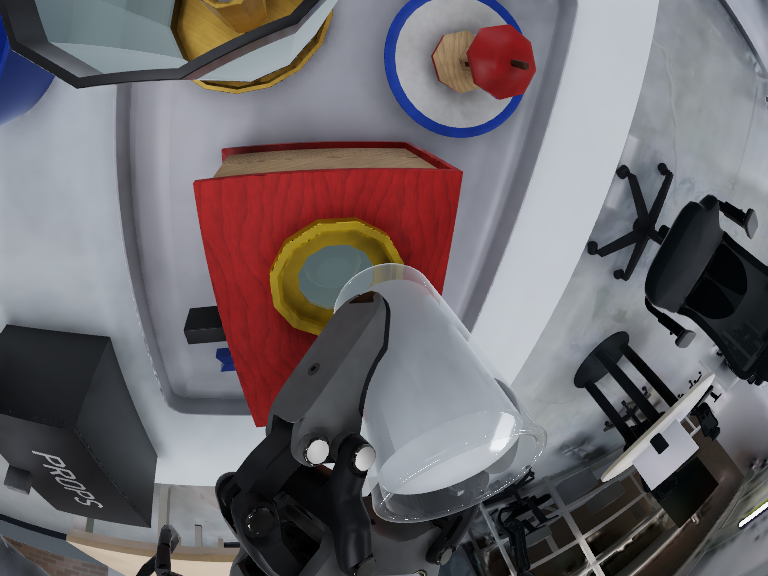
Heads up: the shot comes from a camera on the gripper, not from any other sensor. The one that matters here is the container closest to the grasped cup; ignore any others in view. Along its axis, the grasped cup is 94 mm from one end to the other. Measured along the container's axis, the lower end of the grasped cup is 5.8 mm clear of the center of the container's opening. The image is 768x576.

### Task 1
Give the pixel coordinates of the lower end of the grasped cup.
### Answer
(383, 305)
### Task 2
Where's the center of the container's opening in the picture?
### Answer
(338, 284)
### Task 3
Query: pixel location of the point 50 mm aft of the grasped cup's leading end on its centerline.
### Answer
(419, 383)
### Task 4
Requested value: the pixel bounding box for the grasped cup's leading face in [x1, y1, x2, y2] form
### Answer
[334, 262, 429, 343]
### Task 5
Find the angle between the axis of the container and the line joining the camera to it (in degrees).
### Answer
34.5 degrees
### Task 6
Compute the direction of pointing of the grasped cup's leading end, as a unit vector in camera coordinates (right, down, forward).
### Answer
[-0.26, -0.53, 0.80]
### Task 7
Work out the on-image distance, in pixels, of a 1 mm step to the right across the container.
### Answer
2.2
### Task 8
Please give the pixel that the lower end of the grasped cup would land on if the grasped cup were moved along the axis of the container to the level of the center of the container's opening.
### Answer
(380, 298)
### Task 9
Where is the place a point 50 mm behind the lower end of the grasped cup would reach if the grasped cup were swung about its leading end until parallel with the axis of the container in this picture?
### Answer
(419, 385)
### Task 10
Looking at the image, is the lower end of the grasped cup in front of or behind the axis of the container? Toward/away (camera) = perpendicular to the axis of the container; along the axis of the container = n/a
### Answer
Behind
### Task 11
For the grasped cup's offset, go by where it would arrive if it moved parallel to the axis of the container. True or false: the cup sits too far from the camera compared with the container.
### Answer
True
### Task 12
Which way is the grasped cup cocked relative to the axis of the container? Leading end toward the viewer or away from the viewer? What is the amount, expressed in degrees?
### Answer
Away, 1.3 degrees
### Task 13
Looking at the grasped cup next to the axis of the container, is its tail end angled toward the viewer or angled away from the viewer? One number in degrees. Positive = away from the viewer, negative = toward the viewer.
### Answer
-1.3
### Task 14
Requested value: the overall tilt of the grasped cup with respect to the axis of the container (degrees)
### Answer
1.3 degrees
